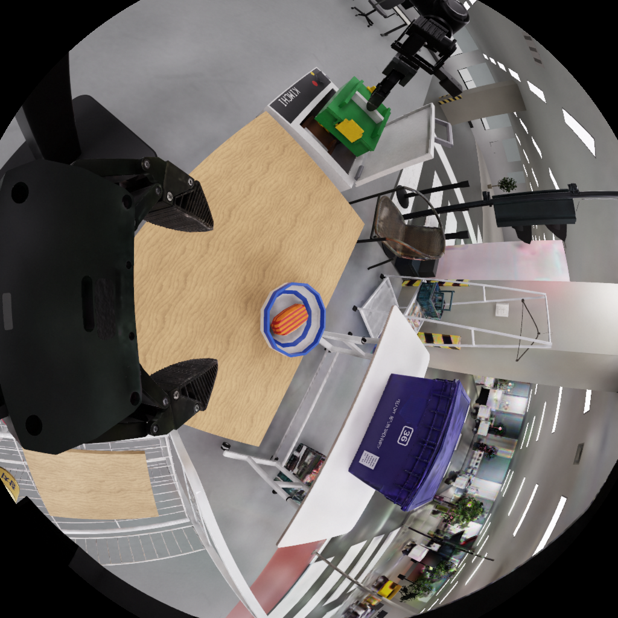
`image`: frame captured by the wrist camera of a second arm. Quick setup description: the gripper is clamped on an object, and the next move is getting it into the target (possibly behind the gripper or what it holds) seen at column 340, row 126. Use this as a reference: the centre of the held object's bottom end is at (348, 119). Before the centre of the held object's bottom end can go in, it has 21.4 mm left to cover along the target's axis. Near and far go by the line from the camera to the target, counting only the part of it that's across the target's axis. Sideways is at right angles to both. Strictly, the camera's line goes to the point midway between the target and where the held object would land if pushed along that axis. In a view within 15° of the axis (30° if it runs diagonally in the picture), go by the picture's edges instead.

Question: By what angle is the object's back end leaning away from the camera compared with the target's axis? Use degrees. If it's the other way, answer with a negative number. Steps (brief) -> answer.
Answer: If it were straight, the object would be seen about 62° from end-on
It's seen about 56° from end-on
Its back end leans 62 - 56 = 6° toward the camera, so its leading end points away from the camera
Answer: -6

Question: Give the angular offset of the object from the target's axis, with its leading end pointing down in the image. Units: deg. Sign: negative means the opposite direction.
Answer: 4
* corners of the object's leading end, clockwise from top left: (340, 88), (375, 121), (357, 157), (313, 118)
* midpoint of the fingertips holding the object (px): (367, 109)
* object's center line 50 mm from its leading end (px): (361, 111)
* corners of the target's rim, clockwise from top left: (332, 87), (369, 129), (348, 175), (299, 124)
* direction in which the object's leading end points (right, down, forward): [-0.54, -0.08, 0.84]
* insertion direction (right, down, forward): [-0.65, -0.04, 0.76]
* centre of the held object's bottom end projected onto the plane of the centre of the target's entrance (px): (342, 122)
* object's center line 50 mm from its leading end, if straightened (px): (362, 111)
